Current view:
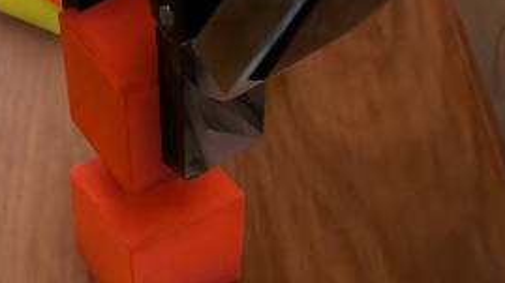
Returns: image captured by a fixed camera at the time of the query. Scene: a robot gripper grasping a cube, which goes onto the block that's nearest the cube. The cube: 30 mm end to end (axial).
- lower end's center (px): [157, 133]
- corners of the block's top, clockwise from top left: [66, 168], [176, 120], [246, 194], [130, 249]
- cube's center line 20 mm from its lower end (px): [153, 64]
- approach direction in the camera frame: [0.03, 0.71, 0.71]
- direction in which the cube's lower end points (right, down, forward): [0.04, 0.70, 0.71]
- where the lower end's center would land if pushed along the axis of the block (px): [158, 168]

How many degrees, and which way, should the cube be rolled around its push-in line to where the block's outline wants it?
2° counterclockwise.

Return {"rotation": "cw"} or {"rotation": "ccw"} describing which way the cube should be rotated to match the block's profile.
{"rotation": "ccw"}

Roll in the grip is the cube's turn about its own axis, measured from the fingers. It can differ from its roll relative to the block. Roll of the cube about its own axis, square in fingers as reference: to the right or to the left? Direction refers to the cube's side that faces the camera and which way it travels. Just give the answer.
left

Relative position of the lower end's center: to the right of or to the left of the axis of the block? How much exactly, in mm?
right, 1.0 mm

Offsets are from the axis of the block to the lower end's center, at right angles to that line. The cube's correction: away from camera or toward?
Toward the camera.
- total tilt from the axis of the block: 1°
